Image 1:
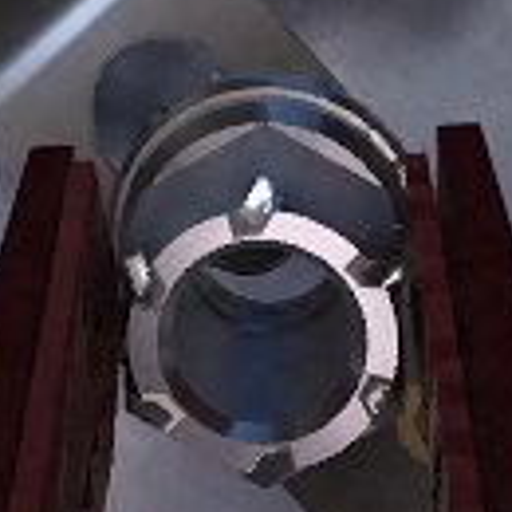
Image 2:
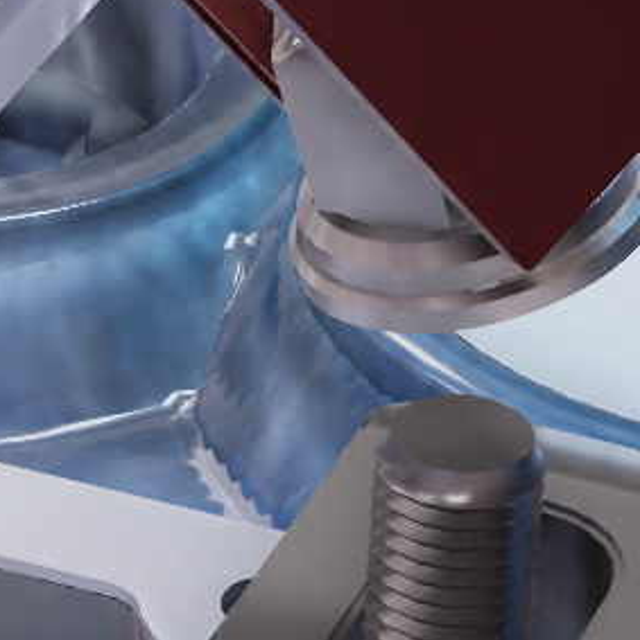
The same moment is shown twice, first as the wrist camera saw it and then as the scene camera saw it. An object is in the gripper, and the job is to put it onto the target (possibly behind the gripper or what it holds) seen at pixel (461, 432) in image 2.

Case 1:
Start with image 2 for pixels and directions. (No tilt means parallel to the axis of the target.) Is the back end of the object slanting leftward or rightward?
It slants leftward.
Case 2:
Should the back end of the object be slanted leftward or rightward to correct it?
It should be slanted rightward.
